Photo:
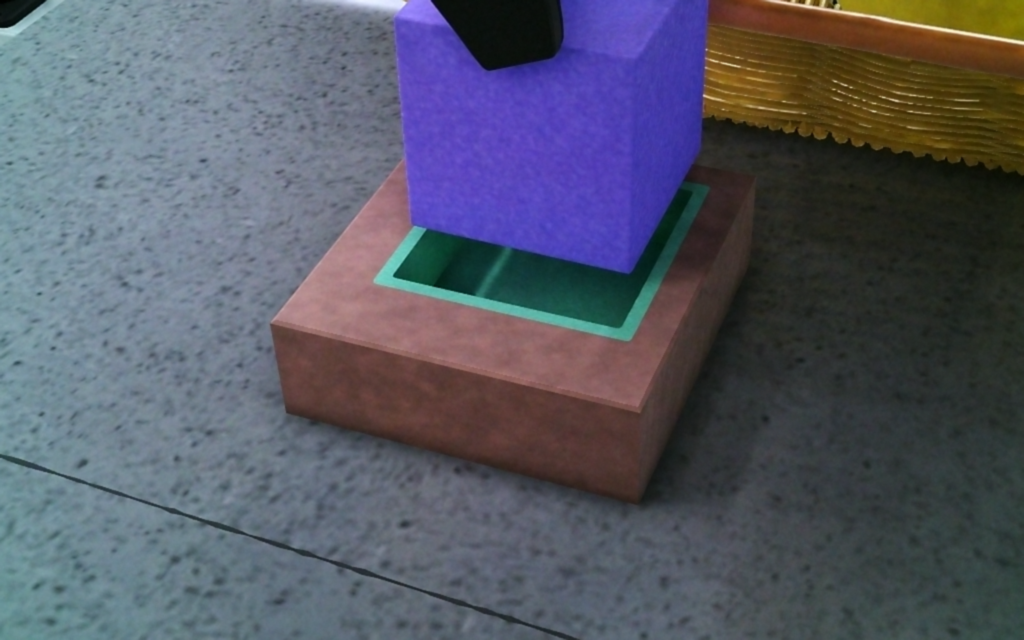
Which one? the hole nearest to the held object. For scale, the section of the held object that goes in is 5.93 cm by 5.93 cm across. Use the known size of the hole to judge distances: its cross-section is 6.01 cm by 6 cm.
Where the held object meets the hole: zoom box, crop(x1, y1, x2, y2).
crop(260, 0, 860, 600)
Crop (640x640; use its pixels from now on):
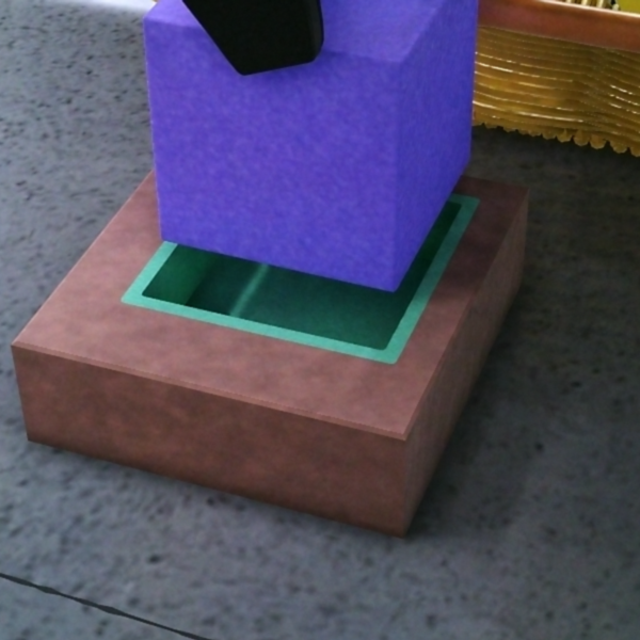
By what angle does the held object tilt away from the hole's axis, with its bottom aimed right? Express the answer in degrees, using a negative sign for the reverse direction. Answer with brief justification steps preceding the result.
Bottom at (320, 199)
30 mm back along its center line: (319, 93)
If it were straight, that would be at (317, 93)
The difference has a component of 1.3 px right
At about 4.29 px/mm, that's 1.3 / 4.29 = 0.3 mm
Its rear end leans asin(0.3 / 30) = 1° that way, so its bottom points left
So: -1
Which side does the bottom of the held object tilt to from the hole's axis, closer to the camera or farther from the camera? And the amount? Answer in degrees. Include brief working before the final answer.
If it were straight, the held object would be seen about 55° from end-on
It's seen about 56° from end-on
Its rear end leans 56 - 55 = 1° farther from the camera, so its bottom points closer to the camera
So: closer, 1°
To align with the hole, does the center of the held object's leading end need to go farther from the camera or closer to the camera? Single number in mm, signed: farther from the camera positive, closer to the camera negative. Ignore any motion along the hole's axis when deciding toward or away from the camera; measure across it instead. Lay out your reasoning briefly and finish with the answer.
Bottom at (320, 199), hole at (306, 248)
Gap along the axis ≈ 3.6 mm
Pushed straight in, it lands at (320, 211)
Its miss has a component of 36.5 px farther from the camera
Scale that way ≈ 2.41 px/mm
Offset = 36.5 / 2.41 = 15.1 mm
So: -15.1
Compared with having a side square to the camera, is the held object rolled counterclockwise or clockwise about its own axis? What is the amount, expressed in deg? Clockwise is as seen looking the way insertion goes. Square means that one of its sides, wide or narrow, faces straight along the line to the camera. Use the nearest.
clockwise, 21°
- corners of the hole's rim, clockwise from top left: (239, 160), (463, 203), (384, 351), (139, 296)
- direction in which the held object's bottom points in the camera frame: [0.03, 0.77, 0.63]
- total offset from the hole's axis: 15.6 mm
